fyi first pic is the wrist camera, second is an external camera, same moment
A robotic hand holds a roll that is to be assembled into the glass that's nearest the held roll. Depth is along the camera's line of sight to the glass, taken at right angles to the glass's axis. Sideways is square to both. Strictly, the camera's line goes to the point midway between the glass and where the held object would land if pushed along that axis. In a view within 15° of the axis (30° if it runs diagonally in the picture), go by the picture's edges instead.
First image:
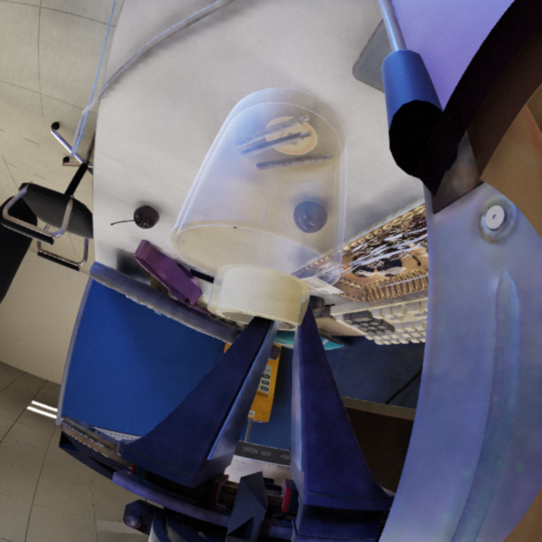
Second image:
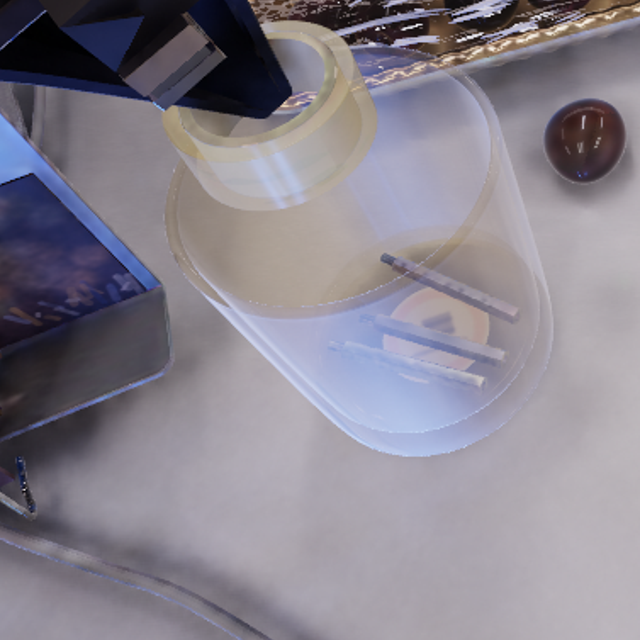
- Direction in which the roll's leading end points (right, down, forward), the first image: [0.19, -0.93, 0.30]
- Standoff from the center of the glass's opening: 8.6 mm
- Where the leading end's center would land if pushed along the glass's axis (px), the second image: (301, 161)
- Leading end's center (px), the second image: (287, 138)
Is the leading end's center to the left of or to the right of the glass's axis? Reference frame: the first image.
Right
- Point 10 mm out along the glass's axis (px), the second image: (319, 138)
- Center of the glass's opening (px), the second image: (334, 166)
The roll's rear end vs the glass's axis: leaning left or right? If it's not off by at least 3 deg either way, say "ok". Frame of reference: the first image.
ok
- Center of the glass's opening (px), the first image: (253, 264)
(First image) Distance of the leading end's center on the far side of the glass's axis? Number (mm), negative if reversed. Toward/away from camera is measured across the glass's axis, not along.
-6.0
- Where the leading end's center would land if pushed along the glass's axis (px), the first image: (267, 263)
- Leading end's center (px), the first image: (263, 281)
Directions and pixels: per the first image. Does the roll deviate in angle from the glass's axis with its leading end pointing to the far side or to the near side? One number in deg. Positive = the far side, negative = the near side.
-1
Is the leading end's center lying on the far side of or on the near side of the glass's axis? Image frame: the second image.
Far side
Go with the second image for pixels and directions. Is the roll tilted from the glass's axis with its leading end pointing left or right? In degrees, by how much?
Left, 1 deg
